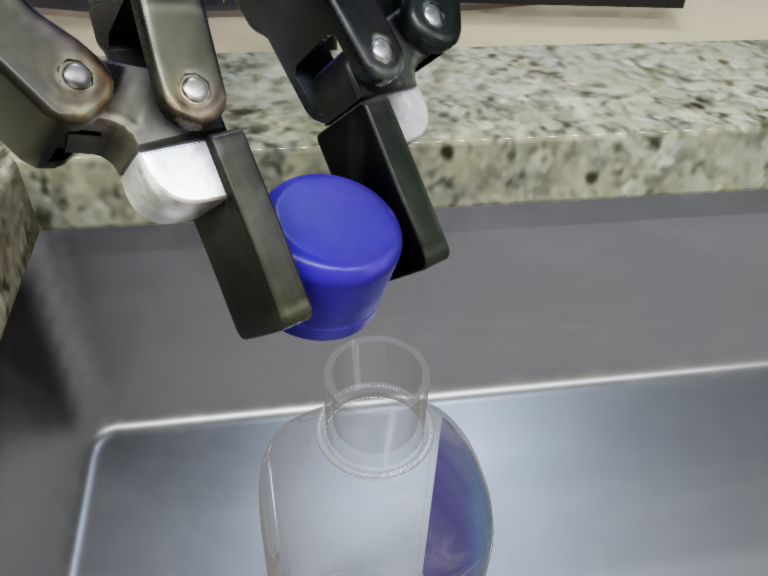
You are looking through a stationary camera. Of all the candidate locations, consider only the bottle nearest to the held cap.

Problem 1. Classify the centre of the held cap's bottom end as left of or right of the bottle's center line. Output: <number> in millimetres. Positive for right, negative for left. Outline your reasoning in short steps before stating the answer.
Lower end at (314, 286), bottle at (377, 373)
Gap along the axis ≈ 21.2 mm
Pushed straight on, it lands at (316, 352)
Its miss has a component of 60.8 px left
Scale that way ≈ 4.15 px/mm
Offset = 60.8 / 4.15 = 14.7 mm
Final answer: -14.7
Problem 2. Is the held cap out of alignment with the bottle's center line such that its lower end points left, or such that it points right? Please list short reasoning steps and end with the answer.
Lower end at (314, 286)
20 mm back along its center line: (332, 225)
If it were straight, that would be at (311, 213)
The difference has a component of 21.2 px right
At about 4.91 px/mm, that's 21.2 / 4.91 = 4.3 mm
Its upper end leans asin(4.3 / 20) = 12° that way, so its lower end points left
Final answer: left
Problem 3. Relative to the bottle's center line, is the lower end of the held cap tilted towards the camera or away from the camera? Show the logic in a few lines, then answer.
If it were straight, the held cap would be seen about 49° from end-on
It's seen about 40° from end-on
Its upper end leans 49 - 40 = 9° towards the camera, so its lower end points away from the camera
Final answer: away
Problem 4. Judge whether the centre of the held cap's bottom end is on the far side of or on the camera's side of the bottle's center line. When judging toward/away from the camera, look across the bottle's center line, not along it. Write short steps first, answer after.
Lower end at (314, 286), bottle at (377, 373)
Gap along the axis ≈ 21.2 mm
Pushed straight on, it lands at (316, 352)
Its miss has a component of 21.1 px away from the camera
Scale that way ≈ 3.06 px/mm
Offset = 21.1 / 3.06 = 6.9 mm
Final answer: far side
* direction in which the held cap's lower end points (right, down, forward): [-0.26, 0.62, 0.74]
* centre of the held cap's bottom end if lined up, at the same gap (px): (380, 307)
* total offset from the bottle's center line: 16.2 mm
